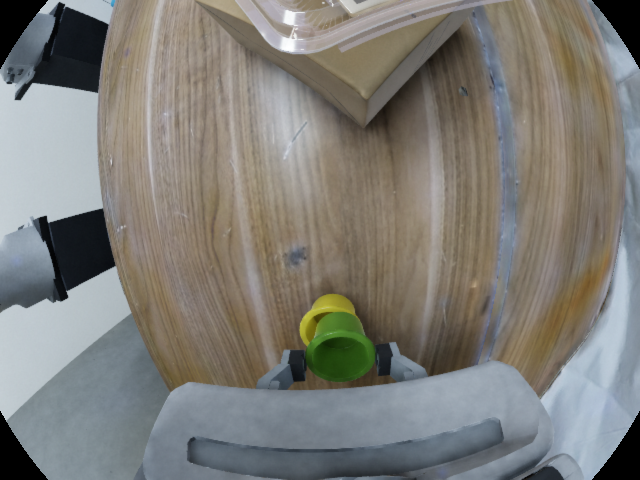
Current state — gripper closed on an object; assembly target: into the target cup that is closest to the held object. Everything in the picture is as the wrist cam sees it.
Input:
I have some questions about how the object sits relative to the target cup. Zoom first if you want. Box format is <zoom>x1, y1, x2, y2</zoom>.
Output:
<zoom>250, 240, 380, 370</zoom>
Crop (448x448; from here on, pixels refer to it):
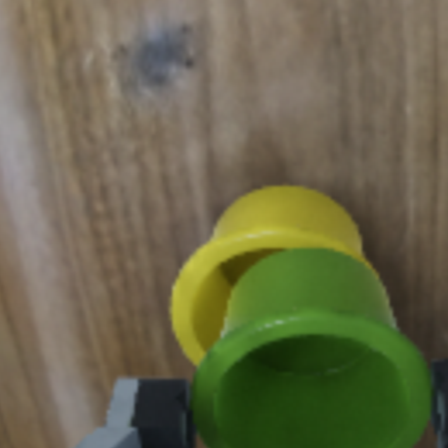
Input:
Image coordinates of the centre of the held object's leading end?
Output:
(308, 313)
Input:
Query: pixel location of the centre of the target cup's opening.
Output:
(278, 322)
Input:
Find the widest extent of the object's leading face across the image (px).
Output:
161 px
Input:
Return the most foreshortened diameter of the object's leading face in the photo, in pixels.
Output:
128 px
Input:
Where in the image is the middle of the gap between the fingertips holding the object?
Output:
(310, 390)
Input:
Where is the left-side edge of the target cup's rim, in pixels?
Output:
(189, 314)
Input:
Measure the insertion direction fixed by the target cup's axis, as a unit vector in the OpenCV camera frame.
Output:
[0.11, -0.26, 0.96]
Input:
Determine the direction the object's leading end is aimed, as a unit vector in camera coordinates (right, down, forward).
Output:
[0.05, -0.25, 0.97]
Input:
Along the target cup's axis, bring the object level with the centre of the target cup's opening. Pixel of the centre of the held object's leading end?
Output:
(309, 304)
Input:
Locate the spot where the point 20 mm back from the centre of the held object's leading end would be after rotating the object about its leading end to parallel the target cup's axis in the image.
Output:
(304, 364)
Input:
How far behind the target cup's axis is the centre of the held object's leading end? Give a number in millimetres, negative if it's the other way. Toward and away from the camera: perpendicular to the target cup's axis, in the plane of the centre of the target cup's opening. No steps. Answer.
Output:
-7
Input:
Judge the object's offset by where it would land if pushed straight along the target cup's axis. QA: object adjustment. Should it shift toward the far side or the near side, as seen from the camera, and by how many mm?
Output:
Far side, 7 mm
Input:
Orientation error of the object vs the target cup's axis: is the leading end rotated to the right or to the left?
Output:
Left
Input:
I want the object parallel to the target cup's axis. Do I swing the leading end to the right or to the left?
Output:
Right
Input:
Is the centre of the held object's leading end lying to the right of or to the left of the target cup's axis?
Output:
Right
